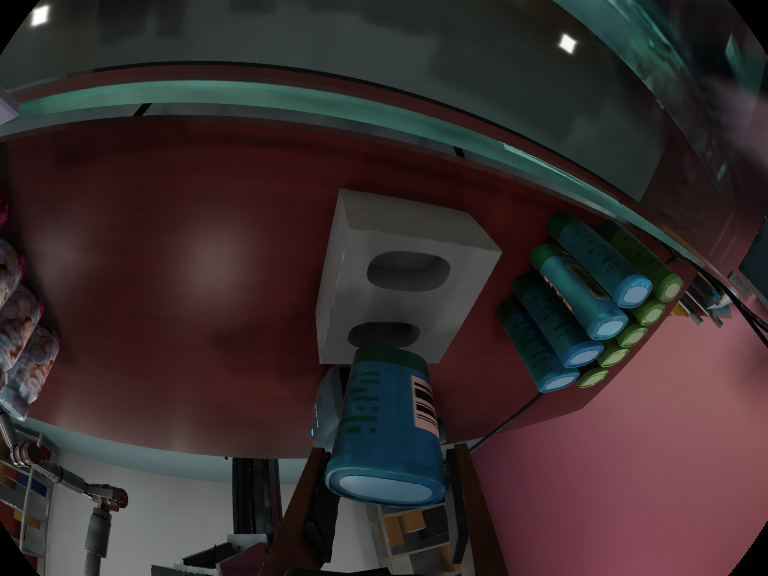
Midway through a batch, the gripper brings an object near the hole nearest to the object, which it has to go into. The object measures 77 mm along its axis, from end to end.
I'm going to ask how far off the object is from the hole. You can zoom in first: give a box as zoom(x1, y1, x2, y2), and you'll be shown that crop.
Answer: zoom(220, 270, 520, 570)
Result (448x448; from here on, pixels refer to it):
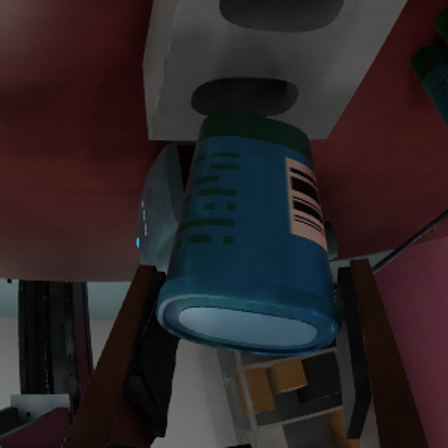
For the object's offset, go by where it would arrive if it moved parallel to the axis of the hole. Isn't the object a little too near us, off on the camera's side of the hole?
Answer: No
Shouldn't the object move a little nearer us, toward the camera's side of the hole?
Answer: Yes
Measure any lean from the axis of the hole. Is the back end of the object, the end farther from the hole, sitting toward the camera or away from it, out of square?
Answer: Toward the camera
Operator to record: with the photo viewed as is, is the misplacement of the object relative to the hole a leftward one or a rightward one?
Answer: Leftward
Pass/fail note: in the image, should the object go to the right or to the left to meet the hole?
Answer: To the right
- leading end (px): x=254, y=141
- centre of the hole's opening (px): x=246, y=98
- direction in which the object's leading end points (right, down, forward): [0.03, -0.31, 0.95]
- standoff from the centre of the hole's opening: 15 mm
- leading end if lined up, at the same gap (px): x=255, y=131
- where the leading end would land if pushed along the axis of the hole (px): x=245, y=109
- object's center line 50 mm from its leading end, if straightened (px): x=292, y=275
